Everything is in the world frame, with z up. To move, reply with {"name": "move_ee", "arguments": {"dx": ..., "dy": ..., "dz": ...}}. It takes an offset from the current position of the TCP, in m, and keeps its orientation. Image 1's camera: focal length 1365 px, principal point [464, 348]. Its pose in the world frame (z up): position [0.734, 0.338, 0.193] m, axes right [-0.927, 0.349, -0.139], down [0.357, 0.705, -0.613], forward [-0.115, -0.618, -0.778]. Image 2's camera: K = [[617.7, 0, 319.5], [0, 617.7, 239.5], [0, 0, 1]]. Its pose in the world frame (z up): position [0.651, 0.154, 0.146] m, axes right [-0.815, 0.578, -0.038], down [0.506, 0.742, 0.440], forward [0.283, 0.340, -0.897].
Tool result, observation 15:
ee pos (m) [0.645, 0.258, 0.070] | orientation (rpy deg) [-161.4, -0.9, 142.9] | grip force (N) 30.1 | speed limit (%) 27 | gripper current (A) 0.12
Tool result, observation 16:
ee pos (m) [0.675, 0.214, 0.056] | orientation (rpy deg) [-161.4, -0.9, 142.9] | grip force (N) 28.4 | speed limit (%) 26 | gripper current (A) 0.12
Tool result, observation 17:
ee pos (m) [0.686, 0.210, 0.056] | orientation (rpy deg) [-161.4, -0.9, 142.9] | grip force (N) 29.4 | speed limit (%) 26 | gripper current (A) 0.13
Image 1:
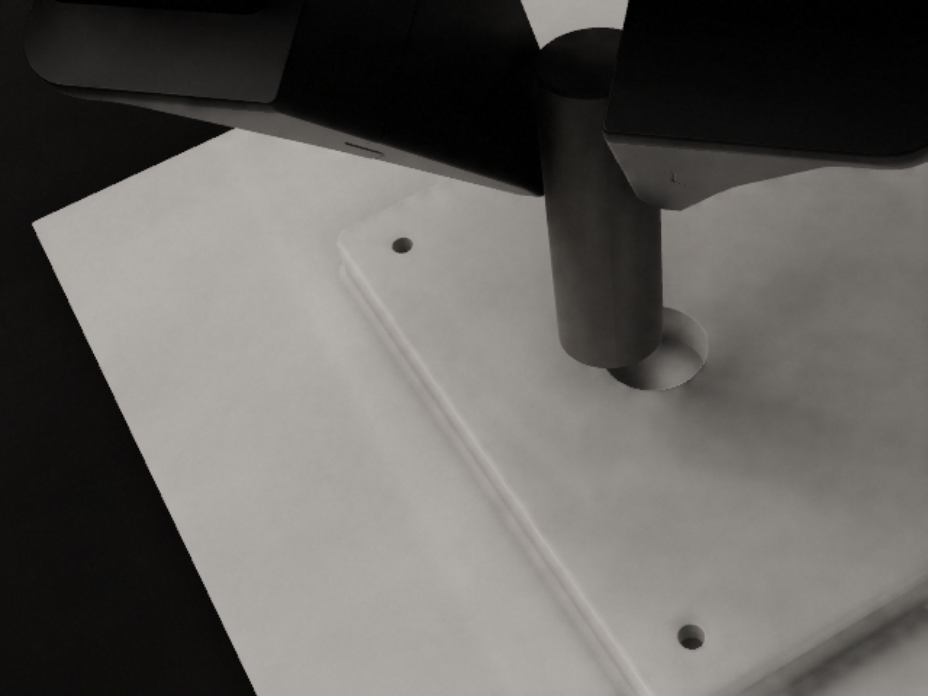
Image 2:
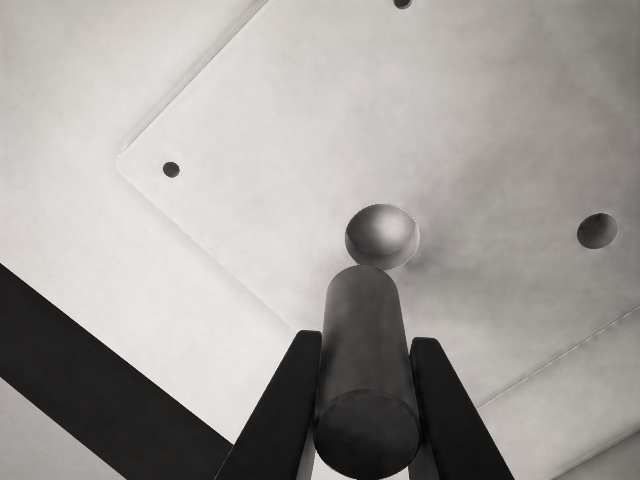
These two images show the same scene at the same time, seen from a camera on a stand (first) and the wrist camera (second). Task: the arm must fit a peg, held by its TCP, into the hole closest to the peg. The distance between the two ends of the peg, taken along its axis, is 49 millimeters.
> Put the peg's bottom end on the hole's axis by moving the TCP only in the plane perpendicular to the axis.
{"name": "move_ee", "arguments": {"dx": -0.009, "dy": -0.004, "dz": 0.000}}
